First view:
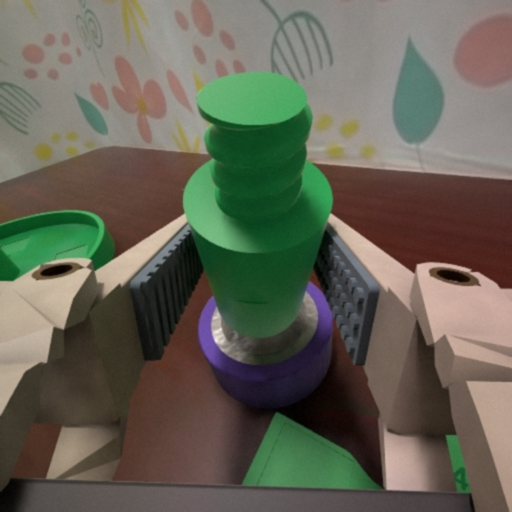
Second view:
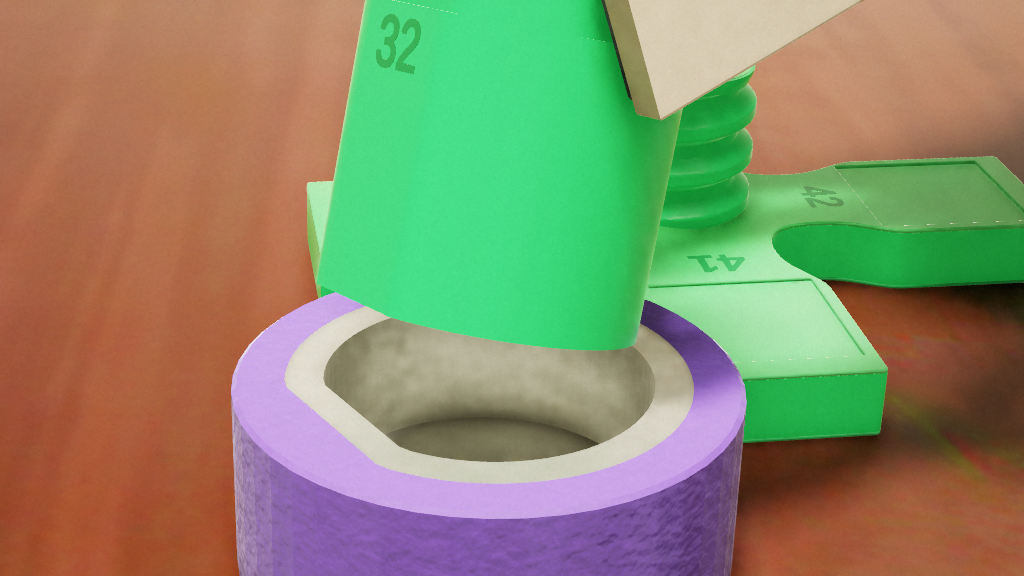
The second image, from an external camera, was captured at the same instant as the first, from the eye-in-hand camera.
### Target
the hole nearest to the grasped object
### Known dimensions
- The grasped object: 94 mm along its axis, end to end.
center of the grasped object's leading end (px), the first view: (258, 295)
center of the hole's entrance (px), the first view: (263, 314)
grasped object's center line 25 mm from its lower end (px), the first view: (258, 268)
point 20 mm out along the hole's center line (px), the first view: (257, 287)
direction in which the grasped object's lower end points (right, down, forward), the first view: [0.02, 0.56, 0.83]
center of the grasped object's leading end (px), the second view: (476, 309)
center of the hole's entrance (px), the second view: (489, 377)
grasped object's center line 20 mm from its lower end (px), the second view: (505, 157)
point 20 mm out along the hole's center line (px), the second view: (493, 239)
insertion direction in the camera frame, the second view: [-0.03, 0.90, 0.43]
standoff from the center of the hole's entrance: 11.3 mm
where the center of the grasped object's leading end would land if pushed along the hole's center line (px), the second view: (474, 386)
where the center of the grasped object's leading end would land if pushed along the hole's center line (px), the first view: (261, 310)
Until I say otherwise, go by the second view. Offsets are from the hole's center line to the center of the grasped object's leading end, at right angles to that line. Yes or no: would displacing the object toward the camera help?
No
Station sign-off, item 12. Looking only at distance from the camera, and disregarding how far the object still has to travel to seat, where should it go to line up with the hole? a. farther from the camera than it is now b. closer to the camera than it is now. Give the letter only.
a
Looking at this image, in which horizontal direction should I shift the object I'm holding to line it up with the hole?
To the right.
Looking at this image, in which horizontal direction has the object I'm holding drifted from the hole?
To the left.
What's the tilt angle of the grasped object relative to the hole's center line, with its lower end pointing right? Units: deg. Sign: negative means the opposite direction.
-9
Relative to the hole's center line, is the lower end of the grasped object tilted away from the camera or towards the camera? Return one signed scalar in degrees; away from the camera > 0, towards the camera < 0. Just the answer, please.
-17
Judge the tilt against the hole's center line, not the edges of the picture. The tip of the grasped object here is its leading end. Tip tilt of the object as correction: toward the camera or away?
As correction, the tip should be tilted 17° away from the camera.
